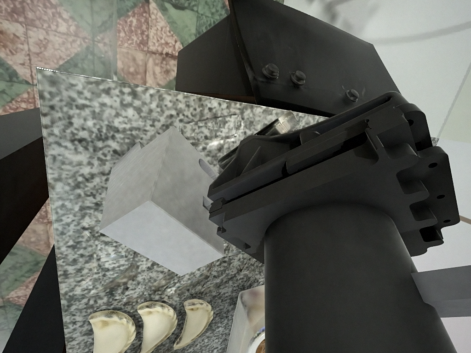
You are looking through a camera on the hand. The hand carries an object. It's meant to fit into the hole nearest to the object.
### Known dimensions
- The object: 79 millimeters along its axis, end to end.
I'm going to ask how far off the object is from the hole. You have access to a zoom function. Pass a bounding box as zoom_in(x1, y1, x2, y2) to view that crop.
zoom_in(180, 110, 320, 250)
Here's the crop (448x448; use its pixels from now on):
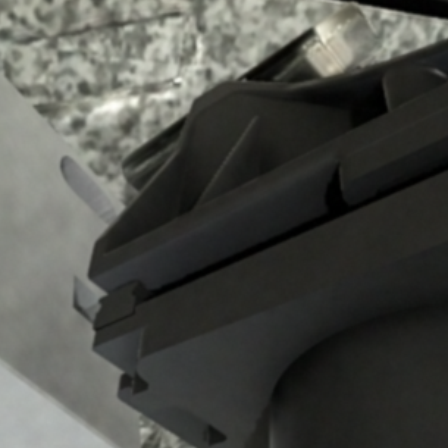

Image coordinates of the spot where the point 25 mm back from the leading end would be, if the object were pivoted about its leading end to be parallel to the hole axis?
[214, 146]

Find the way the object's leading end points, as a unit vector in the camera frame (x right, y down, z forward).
[-0.78, 0.49, 0.38]

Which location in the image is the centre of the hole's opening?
[90, 192]

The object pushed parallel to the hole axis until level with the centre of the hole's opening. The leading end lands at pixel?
[109, 209]

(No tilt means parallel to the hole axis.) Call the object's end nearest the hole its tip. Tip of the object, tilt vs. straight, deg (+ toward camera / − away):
-6°

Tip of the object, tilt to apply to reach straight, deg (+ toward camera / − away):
6°

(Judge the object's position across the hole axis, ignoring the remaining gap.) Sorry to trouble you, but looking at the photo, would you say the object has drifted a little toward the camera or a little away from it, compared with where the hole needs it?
away

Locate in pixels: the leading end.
[144, 188]

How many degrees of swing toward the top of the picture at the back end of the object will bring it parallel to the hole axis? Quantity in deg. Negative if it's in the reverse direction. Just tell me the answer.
-3

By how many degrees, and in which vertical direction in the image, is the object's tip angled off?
3° down

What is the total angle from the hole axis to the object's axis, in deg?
7°
